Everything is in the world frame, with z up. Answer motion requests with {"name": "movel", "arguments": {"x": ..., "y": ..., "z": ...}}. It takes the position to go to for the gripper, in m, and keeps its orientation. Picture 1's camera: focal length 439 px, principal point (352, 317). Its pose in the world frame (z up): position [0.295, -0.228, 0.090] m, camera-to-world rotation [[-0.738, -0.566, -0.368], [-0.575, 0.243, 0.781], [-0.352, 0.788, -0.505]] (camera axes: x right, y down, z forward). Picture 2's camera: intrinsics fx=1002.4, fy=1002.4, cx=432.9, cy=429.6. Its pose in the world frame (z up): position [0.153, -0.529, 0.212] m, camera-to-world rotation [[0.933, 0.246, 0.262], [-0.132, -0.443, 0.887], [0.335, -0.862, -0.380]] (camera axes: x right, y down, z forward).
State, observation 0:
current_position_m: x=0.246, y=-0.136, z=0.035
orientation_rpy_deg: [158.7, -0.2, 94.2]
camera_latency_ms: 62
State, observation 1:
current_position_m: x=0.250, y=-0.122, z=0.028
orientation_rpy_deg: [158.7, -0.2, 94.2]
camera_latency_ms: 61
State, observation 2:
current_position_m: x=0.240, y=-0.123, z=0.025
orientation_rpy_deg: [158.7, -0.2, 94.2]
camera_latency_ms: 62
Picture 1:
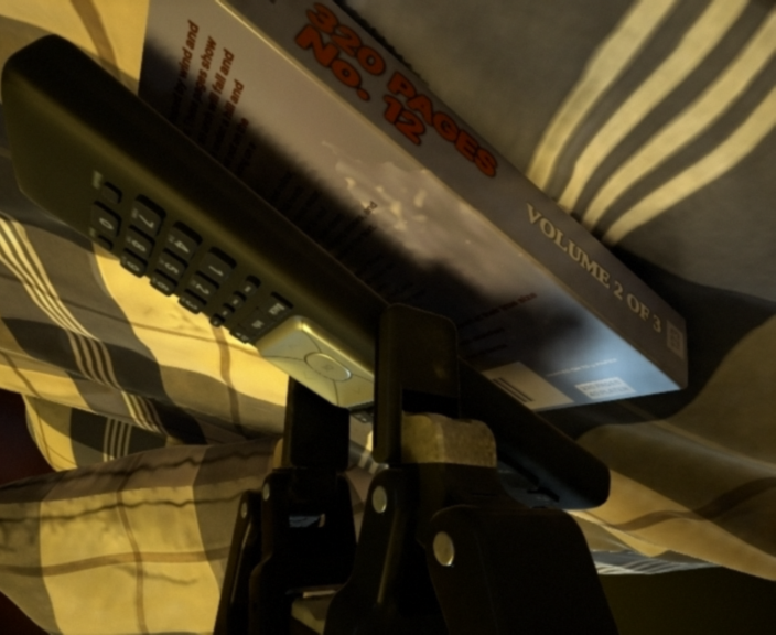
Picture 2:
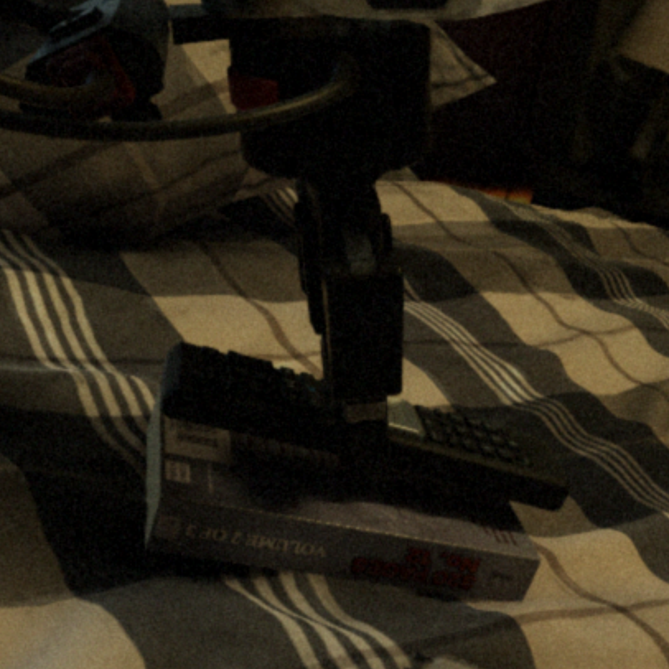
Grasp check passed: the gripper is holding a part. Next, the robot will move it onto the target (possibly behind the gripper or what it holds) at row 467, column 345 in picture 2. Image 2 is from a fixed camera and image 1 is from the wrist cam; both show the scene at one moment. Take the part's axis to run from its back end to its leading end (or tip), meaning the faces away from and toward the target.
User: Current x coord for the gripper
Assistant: 0.240 m
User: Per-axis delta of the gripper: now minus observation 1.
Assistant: x=-0.010, y=-0.001, z=-0.003
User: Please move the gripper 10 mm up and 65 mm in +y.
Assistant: {"name": "movel", "arguments": {"x": 0.240, "y": -0.058, "z": 0.035}}
